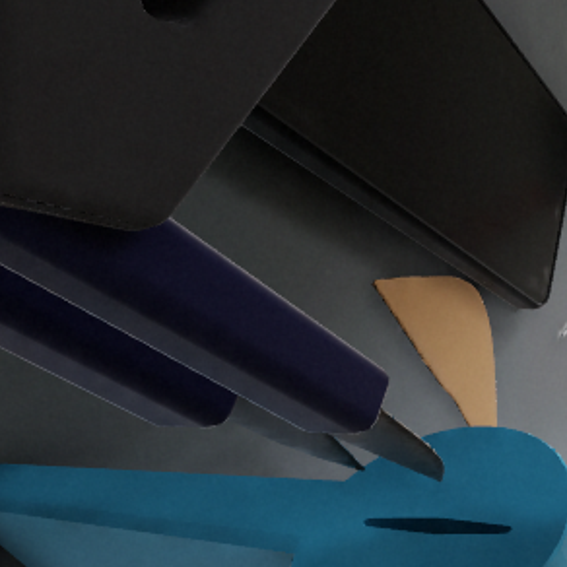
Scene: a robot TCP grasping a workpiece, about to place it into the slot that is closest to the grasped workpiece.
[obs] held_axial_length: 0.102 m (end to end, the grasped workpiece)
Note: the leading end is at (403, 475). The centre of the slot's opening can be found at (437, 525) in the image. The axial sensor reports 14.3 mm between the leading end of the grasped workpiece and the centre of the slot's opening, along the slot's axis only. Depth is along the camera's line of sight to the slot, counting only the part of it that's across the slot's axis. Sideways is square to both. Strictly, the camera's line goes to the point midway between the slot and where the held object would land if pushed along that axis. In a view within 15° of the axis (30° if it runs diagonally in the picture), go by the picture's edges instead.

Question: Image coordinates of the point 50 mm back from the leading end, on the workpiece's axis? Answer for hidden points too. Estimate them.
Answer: (174, 336)
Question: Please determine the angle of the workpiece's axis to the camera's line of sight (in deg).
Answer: 29.2°
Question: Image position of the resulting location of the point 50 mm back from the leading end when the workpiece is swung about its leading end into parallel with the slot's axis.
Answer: (239, 202)
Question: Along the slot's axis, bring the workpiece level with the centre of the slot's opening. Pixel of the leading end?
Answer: (436, 529)
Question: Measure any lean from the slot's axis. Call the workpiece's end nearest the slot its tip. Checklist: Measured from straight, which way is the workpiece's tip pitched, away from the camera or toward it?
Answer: The tip is pitched 16.8° away from the camera.
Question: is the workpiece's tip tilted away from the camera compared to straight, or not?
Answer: yes
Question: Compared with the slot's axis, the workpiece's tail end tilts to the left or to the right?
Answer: Left
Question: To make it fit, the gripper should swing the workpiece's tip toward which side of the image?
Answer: Left
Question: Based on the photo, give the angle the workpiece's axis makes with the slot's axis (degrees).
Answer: 20.3°
